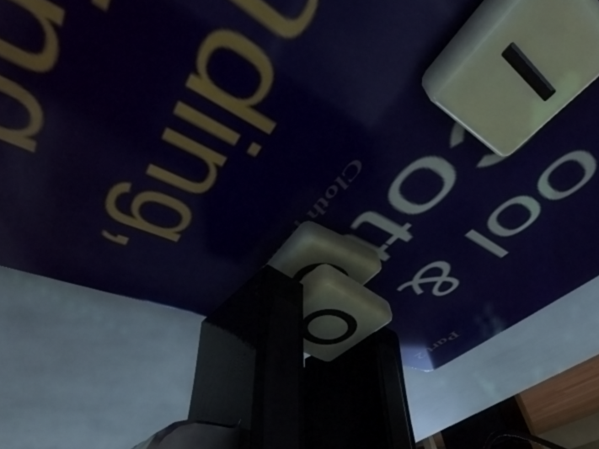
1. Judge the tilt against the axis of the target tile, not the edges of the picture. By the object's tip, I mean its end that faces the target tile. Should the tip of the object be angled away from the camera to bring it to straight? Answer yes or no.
no

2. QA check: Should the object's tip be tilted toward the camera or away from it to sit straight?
The tip should be tilted 6° toward the camera.

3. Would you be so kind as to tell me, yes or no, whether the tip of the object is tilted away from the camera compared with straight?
Yes

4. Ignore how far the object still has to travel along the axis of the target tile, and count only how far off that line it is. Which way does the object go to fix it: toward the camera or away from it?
Toward the camera, 2.7 mm.

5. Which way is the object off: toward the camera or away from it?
Away from the camera, 2.7 mm.

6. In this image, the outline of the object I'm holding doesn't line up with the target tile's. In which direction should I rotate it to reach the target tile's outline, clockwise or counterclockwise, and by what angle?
Counterclockwise, 7°.

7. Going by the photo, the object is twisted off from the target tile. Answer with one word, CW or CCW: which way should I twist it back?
CCW
